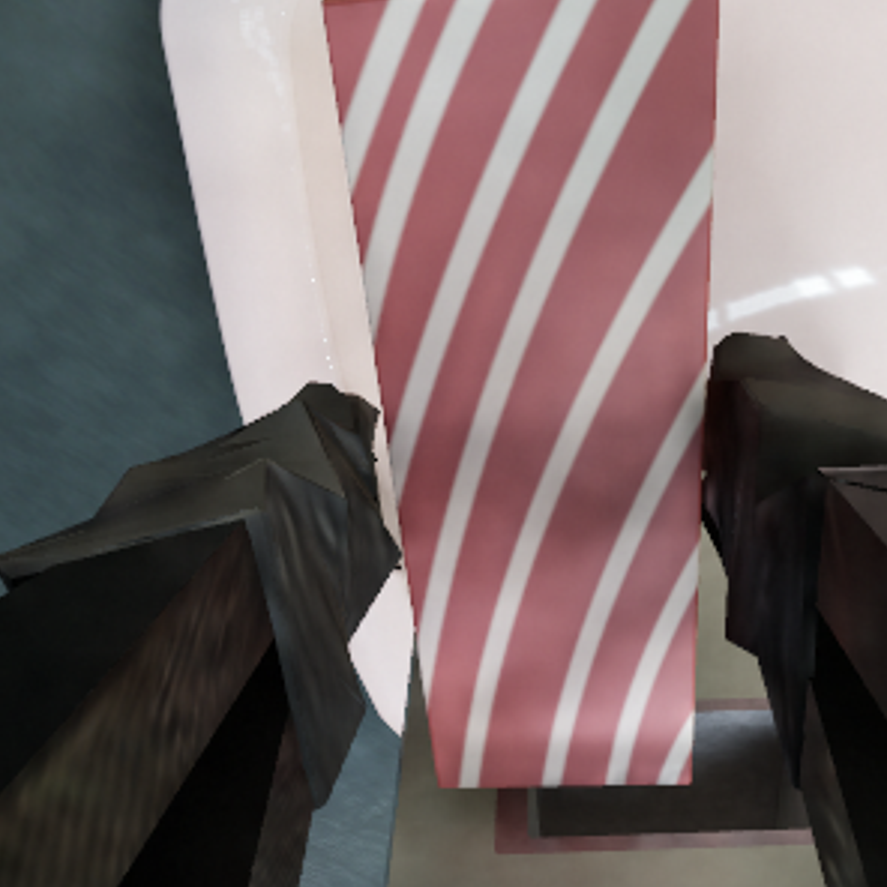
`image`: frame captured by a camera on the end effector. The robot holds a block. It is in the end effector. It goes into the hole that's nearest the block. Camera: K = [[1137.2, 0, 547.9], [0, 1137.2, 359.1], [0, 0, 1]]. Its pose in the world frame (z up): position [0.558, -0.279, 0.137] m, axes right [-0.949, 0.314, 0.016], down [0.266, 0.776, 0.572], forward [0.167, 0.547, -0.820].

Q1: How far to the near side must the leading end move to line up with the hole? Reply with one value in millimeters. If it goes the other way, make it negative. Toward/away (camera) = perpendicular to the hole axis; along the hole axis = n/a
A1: +2.1

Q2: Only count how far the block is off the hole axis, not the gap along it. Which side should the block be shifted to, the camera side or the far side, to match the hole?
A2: The camera side, 2.1 mm.

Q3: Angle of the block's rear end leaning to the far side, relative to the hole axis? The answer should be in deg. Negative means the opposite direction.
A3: +2

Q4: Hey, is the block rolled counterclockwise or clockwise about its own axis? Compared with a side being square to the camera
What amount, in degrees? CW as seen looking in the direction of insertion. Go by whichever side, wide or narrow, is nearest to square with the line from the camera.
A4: 4 deg clockwise

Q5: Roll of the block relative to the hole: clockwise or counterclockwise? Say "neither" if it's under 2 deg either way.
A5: neither

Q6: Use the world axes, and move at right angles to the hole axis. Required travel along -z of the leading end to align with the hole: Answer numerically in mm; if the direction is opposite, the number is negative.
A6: -2.5

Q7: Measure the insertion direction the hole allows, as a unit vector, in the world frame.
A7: [0.27, 0.96, 0.00]

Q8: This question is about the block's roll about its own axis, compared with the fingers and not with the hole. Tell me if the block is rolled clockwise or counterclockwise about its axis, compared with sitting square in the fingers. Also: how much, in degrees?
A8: 2 deg clockwise

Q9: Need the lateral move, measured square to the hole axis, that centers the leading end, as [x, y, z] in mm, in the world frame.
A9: [-9.4, 2.6, 2.5]

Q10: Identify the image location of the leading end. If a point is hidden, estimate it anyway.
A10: x=564, y=740

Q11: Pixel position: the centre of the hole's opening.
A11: x=664, y=770

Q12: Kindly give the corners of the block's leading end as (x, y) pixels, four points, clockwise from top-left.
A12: x=448, y=698, x=682, y=693, x=691, y=785, x=437, y=790

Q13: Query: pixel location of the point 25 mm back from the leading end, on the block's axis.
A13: x=551, y=553

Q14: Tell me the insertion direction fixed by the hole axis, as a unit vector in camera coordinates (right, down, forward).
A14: [0.05, 0.82, 0.57]

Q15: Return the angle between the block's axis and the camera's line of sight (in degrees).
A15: 39

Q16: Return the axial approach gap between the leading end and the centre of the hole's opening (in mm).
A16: 2.2

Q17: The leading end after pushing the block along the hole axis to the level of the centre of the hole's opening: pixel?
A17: x=565, y=753

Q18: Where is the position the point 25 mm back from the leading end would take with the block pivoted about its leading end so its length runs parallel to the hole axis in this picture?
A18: x=552, y=560
